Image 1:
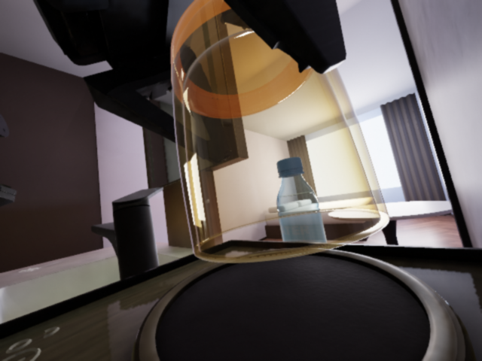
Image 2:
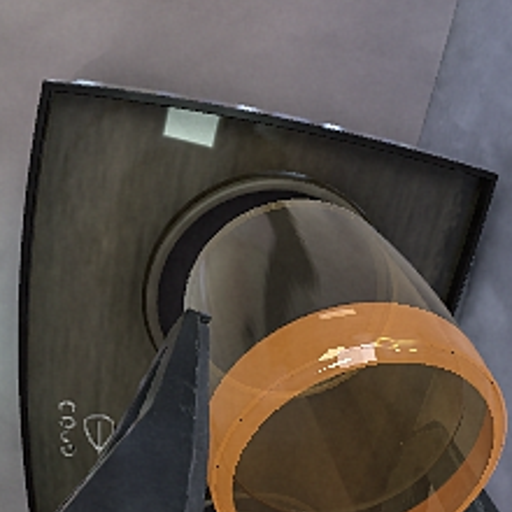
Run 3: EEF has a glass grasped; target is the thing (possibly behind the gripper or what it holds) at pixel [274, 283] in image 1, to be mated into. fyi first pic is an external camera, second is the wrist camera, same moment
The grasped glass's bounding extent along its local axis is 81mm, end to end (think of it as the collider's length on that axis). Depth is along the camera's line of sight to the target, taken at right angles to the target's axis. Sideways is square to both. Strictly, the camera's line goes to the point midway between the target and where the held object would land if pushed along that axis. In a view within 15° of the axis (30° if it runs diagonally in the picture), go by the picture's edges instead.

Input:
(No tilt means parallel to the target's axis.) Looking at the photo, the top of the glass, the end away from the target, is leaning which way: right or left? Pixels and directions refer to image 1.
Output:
left

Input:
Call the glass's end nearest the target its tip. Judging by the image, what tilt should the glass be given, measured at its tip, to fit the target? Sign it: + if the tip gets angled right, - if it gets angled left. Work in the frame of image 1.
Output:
-3°

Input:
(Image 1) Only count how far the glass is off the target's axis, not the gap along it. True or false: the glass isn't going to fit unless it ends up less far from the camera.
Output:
True

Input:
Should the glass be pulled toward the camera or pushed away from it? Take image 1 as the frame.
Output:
pulled

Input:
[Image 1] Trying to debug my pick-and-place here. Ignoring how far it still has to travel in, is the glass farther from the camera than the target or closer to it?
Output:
Farther

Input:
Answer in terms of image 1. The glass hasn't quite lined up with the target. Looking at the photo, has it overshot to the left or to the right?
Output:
It has overshot to the right.
